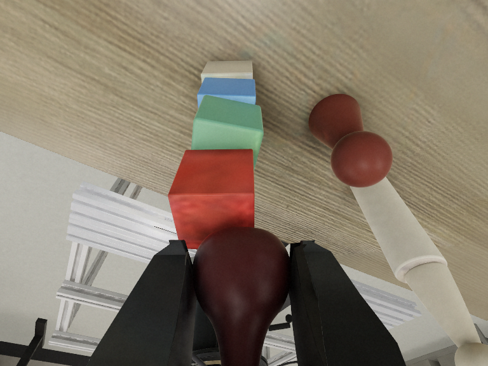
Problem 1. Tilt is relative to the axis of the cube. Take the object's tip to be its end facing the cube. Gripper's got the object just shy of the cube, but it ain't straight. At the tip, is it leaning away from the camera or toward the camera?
Toward
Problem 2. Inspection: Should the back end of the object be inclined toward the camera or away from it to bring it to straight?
The back end should be inclined 12° toward the camera.
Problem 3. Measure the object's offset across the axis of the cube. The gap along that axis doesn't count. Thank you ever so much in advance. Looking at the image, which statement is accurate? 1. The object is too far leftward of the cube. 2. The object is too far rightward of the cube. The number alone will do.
2
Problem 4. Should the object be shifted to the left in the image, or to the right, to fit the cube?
It should be shifted to the left.
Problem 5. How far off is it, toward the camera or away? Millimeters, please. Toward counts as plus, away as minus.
-4.5 mm
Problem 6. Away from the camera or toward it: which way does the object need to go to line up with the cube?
toward
